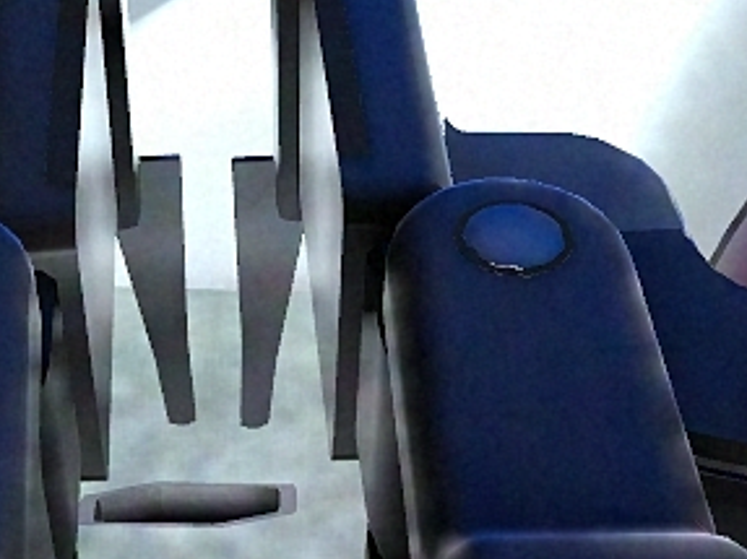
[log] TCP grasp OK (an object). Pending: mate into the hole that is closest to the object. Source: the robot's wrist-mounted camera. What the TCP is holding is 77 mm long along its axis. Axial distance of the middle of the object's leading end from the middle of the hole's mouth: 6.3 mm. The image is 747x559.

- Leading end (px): (218, 424)
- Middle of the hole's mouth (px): (187, 504)
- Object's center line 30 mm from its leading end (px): (205, 134)
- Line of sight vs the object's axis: 50°
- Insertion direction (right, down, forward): [0.03, 0.78, 0.63]
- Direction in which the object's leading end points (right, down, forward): [0.04, 0.78, 0.62]
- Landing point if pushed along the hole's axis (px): (220, 474)
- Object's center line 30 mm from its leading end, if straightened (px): (208, 136)
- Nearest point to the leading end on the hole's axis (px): (184, 453)
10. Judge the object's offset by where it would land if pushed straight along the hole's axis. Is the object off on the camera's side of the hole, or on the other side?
the other side
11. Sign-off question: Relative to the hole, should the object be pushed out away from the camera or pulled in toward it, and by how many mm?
In toward the camera, 3.8 mm
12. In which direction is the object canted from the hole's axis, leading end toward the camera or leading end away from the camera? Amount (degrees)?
Toward, 1°
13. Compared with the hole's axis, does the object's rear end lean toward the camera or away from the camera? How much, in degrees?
Away, 1°
